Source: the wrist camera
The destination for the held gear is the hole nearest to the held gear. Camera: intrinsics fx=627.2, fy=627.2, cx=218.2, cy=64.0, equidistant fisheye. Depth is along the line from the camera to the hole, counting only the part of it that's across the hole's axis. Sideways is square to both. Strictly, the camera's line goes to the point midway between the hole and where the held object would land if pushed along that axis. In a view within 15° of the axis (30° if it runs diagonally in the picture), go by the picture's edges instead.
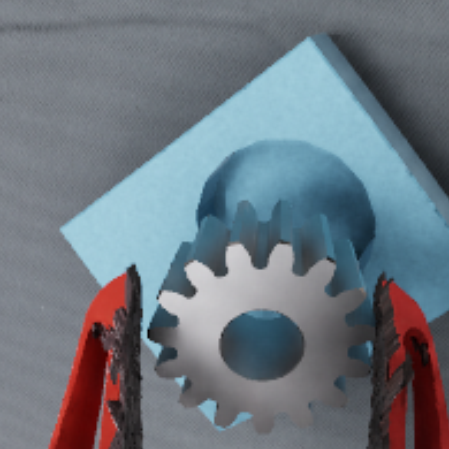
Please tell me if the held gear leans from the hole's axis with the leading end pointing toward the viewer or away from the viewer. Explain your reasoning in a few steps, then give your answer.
Leading end at [266, 288]
20 mm back along its center line: [263, 332]
If it were straight, that would be at [243, 330]
The difference has a component of 6.7 px toward the viewer
At about 4.41 px/mm, that's 6.7 / 4.41 = 1.5 mm
Its back end leans asin(1.5 / 20) = 4° that way, so its leading end points away from the viewer
Answer: Away

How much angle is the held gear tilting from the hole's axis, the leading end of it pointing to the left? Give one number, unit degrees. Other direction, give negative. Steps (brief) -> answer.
Leading end at [266, 288]
20 mm back along its center line: [263, 332]
If it were straight, that would be at [243, 330]
The difference has a component of 17.3 px to the right
At about 5.21 px/mm, that's 17.3 / 5.21 = 3.3 mm
Its back end leans asin(3.3 / 20) = 9° that way, so its leading end points to the left
Answer: 9

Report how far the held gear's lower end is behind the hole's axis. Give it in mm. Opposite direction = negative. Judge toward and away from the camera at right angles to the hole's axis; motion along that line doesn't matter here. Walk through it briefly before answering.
Leading end at [266, 288], hole at [283, 227]
Gap along the axis ≈ 17.5 mm
Pushed straight in, it lands at [281, 259]
Its miss has a component of 29.4 px away from the viewer
Scale that way ≈ 3.76 px/mm
Offset = 29.4 / 3.76 = 7.8 mm
Answer: 7.8

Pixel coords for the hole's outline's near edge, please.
[324, 148]

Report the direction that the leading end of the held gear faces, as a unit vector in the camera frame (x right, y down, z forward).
[0.10, -0.08, 0.99]

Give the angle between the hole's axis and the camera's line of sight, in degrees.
22
